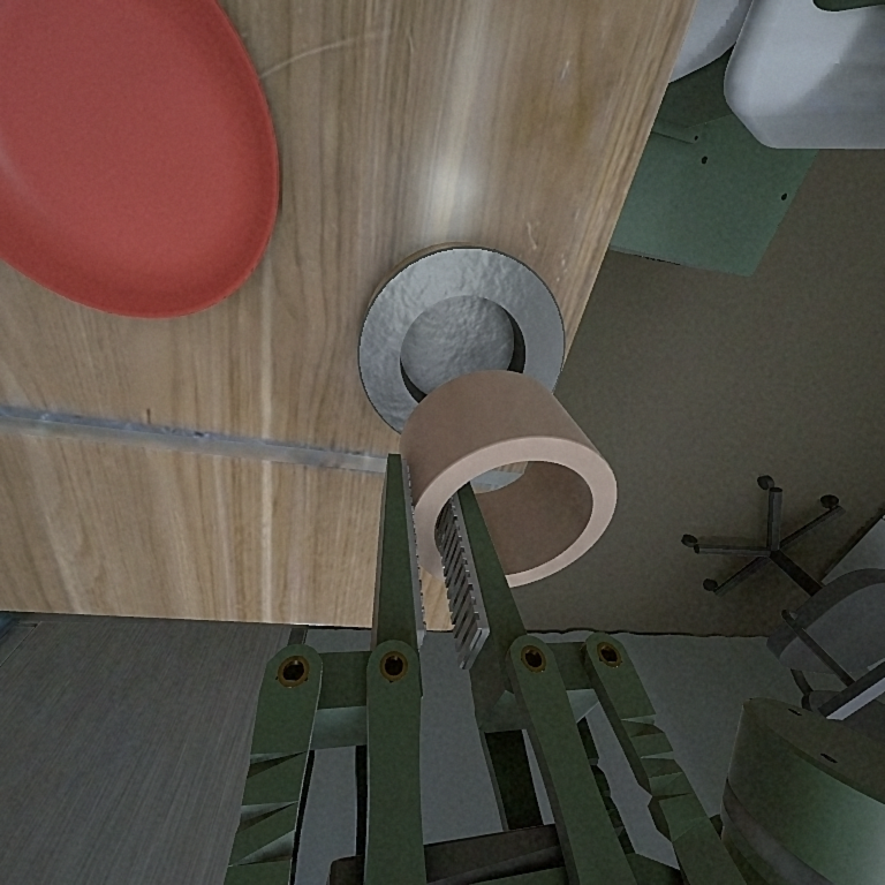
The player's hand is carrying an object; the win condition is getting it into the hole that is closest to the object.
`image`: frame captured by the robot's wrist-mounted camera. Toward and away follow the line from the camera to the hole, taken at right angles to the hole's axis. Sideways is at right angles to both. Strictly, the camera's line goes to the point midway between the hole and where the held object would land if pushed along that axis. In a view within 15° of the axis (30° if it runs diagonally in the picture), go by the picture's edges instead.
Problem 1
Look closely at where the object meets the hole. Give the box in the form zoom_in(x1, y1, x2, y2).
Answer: zoom_in(310, 180, 690, 560)
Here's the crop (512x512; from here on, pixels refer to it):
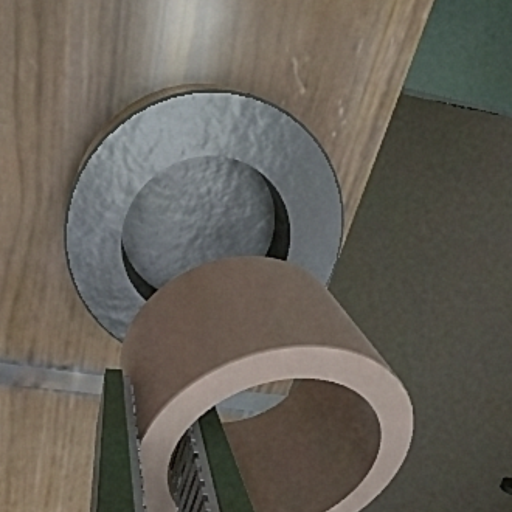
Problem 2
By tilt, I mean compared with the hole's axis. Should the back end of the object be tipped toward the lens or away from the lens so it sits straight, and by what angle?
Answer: Toward the lens, 6°
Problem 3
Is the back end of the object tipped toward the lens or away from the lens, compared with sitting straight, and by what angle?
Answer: Away from the lens, 6°
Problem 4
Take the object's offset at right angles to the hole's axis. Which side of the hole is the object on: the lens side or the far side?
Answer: the far side
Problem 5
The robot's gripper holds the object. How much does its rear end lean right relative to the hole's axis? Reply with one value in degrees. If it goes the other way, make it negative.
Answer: 1
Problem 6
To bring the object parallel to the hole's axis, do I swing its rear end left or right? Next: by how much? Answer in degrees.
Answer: left, 1°
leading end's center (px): (232, 358)
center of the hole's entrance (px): (206, 245)
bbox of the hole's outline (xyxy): [120, 155, 290, 322]
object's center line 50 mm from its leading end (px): (275, 464)
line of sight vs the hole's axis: 20°
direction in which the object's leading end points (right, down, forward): [-0.15, -0.57, 0.81]
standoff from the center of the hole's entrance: 86 mm
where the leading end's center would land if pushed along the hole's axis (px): (199, 270)
